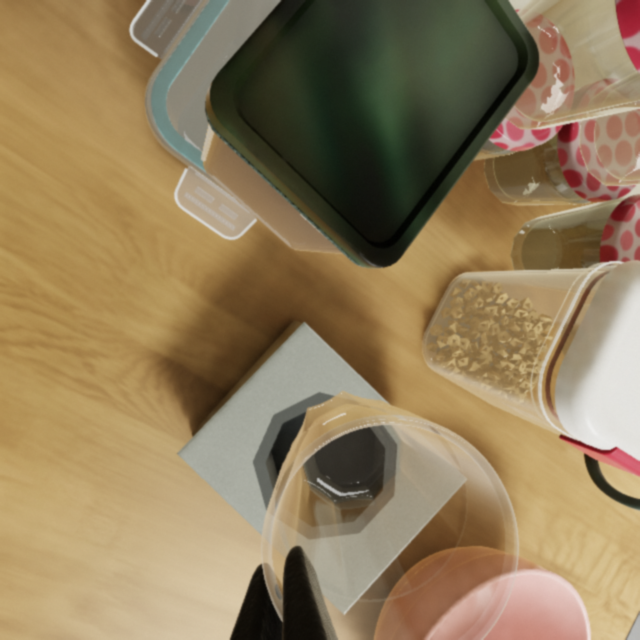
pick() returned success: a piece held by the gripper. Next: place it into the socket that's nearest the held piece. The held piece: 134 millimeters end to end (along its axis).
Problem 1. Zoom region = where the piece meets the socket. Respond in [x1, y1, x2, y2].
[180, 240, 520, 580]
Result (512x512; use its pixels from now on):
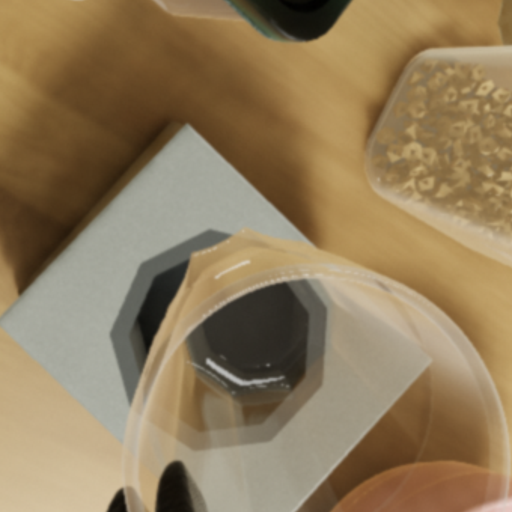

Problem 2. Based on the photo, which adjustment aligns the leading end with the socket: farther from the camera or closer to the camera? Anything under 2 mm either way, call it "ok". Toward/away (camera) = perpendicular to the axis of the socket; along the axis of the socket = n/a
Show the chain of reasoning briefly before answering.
Leading end at [253, 311], socket at [221, 340]
Gap along the axis ≈ 2.0 mm
Pushed straight in, it lands at [253, 310]
Its miss has a component of 19.1 px closer to the camera
Scale that way ≈ 2.42 px/mm
Offset = 19.1 / 2.42 = 7.9 mm
Final answer: Farther
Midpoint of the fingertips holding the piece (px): [154, 490]
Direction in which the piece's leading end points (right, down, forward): [-0.04, 0.04, 1.00]
